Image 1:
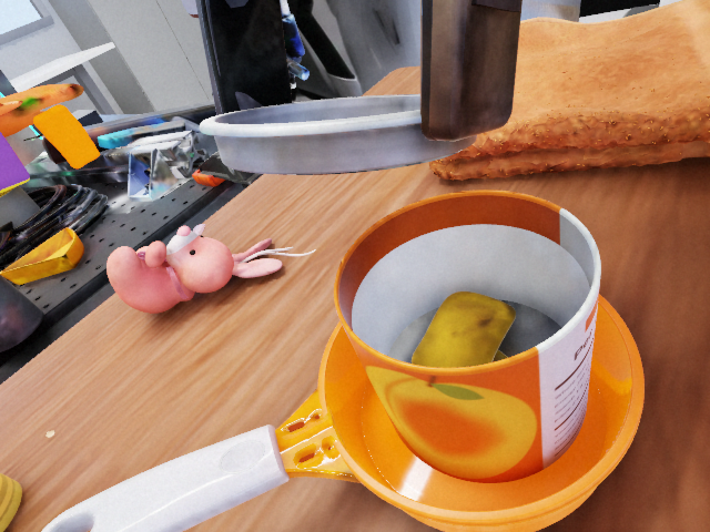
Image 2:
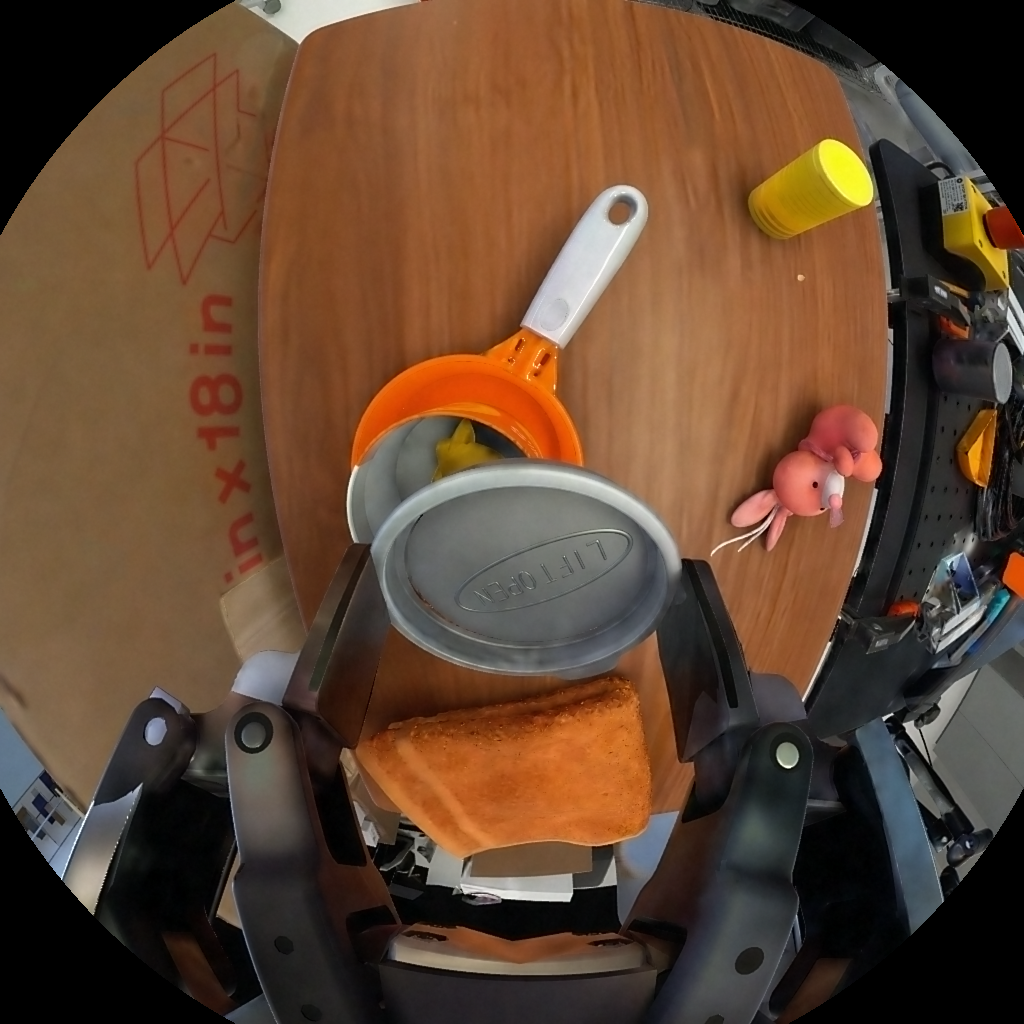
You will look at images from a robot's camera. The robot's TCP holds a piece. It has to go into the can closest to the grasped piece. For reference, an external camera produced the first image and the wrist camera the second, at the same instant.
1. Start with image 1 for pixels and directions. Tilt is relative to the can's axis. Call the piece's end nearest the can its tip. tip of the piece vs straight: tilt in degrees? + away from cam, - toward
-14.8°

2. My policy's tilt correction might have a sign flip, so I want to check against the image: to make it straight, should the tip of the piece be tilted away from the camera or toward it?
The tip should be tilted away from the camera.

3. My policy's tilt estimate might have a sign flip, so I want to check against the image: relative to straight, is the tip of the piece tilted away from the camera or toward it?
The tip is tilted toward the camera.

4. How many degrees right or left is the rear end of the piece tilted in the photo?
13.9° right.

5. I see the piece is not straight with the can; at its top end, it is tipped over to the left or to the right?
It is tipped to the right.

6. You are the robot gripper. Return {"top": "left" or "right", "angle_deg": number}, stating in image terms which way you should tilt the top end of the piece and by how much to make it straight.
{"top": "left", "angle_deg": 13.9}

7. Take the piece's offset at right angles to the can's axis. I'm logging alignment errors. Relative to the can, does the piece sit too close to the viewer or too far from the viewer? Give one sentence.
It sits too far from the viewer.

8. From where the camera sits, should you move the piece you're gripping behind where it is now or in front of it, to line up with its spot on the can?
In front

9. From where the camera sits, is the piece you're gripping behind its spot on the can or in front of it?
Behind

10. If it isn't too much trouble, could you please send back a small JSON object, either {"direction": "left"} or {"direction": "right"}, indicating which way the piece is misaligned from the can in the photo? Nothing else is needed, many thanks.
{"direction": "left"}

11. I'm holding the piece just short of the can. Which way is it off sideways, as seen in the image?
Left.
